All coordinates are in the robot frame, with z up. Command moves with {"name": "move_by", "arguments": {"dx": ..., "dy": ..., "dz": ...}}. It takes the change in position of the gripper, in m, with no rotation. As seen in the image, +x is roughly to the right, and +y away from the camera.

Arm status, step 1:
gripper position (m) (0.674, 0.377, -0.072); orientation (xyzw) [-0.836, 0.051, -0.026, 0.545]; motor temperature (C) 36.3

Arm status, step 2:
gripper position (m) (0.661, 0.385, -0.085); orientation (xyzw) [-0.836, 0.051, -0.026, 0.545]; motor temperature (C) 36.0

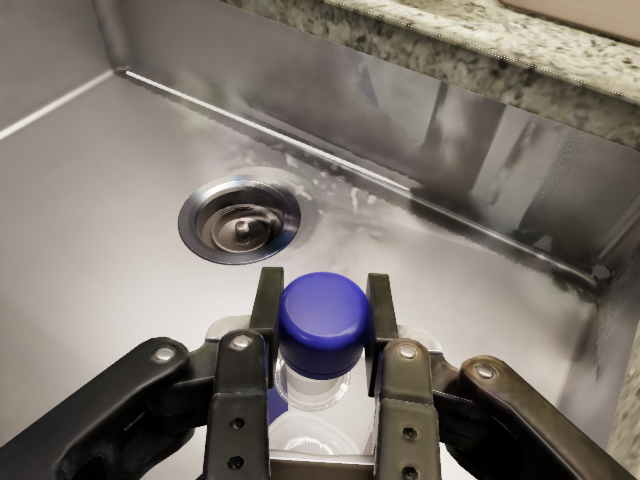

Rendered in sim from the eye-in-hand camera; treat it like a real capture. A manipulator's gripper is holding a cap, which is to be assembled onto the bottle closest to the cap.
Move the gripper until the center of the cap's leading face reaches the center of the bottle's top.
{"name": "move_by", "arguments": {"dx": -0.002, "dy": 0.001, "dz": -0.007}}

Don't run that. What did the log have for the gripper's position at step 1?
(0.674, 0.377, -0.072)

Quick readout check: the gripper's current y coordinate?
0.385 m
